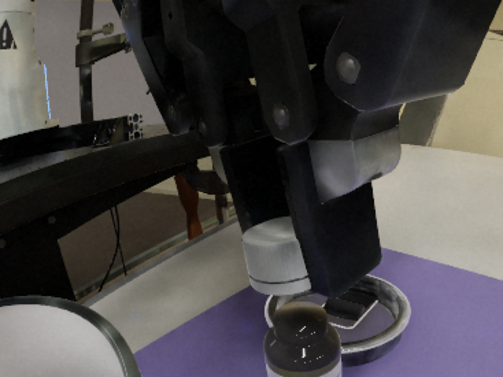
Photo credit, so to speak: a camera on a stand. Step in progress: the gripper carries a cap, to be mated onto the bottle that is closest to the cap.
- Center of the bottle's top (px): (299, 315)
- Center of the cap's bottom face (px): (290, 275)
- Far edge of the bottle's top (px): (298, 301)
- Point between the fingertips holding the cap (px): (315, 266)
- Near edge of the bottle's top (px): (301, 332)
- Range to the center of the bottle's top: 11.0 cm
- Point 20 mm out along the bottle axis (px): (296, 253)
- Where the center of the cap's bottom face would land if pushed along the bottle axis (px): (293, 321)
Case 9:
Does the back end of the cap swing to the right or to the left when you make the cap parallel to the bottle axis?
Right
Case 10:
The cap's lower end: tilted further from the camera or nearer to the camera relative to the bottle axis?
Nearer
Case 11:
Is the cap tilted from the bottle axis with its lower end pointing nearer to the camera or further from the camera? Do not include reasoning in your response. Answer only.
Nearer
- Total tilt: 7°
